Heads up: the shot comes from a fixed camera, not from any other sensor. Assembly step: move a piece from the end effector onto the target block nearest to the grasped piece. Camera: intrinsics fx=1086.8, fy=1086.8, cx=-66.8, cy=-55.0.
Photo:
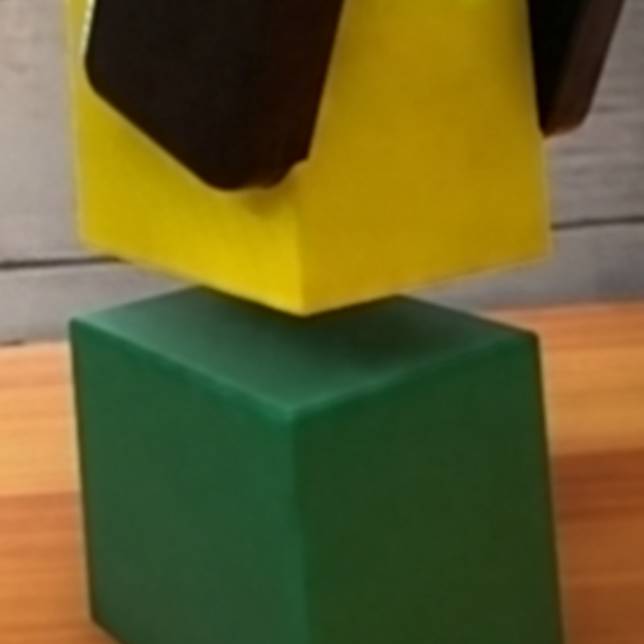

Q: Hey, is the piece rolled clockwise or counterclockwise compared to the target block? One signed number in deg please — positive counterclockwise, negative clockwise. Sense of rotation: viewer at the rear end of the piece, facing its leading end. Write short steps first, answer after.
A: Across its leading end, its midline runs from (173, 277) to (412, 230)
Matched to the target block, that would run from (174, 277) to (411, 230)
So it's rolled about 0°
=> 0
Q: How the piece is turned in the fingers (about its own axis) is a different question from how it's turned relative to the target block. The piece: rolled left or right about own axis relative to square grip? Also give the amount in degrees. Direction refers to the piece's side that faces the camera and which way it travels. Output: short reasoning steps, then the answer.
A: Across its leading end, its midline runs from (173, 277) to (412, 230)
Square in the fingers, that would run from (171, 276) to (415, 231)
So it's rolled about 1° right
=> Right, 1 degree
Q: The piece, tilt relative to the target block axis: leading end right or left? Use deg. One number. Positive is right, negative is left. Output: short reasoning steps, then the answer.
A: Leading end at (301, 252)
10 mm back along its center line: (293, 142)
If it were straight, that would be at (292, 143)
The difference has a component of 1.6 px right
At about 11.45 px/mm, that's 1.6 / 11.45 = 0.1 mm
Its rear end leans asin(0.1 / 10) = 1° that way, so its leading end points left
=> -1
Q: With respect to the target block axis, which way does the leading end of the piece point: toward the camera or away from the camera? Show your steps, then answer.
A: Leading end at (301, 252)
10 mm back along its center line: (293, 142)
If it were straight, that would be at (292, 143)
The difference has a component of 0.7 px away from the camera
At about 1.92 px/mm, that's 0.7 / 1.92 = 0.4 mm
Its rear end leans asin(0.4 / 10) = 2° that way, so its leading end points toward the camera
=> Toward
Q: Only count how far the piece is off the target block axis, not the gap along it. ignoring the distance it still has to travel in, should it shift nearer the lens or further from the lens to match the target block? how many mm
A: nearer the lens, 1.2 mm
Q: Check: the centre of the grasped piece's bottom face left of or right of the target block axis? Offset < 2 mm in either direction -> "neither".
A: neither
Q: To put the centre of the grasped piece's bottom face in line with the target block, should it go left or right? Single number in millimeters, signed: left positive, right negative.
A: 1.6
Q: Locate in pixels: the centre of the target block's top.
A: (288, 322)
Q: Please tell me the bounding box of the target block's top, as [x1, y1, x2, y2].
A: [62, 258, 546, 417]
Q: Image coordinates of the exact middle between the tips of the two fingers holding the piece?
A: (336, 126)
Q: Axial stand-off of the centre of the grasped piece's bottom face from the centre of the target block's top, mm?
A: 6.0 mm
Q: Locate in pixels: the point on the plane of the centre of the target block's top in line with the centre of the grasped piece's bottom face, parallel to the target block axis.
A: (306, 318)
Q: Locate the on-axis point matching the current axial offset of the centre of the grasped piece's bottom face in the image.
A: (283, 255)
